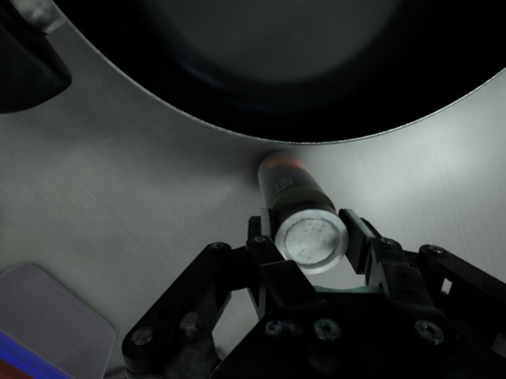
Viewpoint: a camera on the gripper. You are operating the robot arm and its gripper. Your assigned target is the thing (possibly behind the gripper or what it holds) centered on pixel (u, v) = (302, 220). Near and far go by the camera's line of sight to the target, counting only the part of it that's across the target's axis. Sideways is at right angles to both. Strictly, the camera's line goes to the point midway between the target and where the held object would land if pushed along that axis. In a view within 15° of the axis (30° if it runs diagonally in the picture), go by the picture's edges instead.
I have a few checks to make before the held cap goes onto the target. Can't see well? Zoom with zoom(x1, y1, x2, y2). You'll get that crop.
zoom(230, 150, 370, 290)
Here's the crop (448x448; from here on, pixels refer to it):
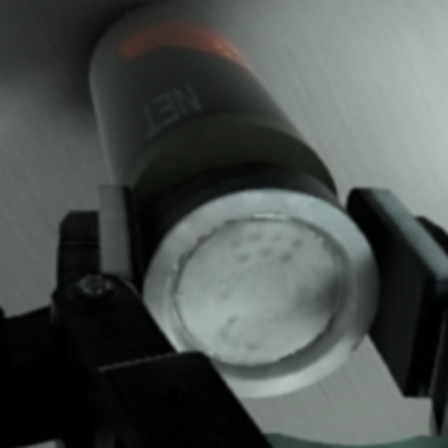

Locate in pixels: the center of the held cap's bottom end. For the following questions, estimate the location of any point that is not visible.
(244, 262)

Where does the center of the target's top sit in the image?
(231, 224)

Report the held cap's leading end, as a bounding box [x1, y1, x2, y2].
[134, 160, 355, 355]

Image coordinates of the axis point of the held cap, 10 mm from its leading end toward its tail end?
(256, 291)

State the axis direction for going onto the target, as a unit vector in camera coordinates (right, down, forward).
[-0.04, -0.38, 0.92]

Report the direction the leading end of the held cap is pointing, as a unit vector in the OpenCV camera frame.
[-0.01, -0.35, 0.94]

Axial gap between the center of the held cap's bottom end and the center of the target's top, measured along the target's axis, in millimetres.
5.1 mm

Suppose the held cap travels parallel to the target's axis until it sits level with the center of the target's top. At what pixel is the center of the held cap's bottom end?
(238, 248)

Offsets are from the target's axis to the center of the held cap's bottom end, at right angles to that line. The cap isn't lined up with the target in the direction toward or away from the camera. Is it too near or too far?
Too far

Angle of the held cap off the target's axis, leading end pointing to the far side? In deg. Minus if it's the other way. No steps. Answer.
2

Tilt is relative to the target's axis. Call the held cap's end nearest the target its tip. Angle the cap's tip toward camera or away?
toward

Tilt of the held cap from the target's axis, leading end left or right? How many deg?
1° right

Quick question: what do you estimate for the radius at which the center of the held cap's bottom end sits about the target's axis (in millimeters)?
5.4
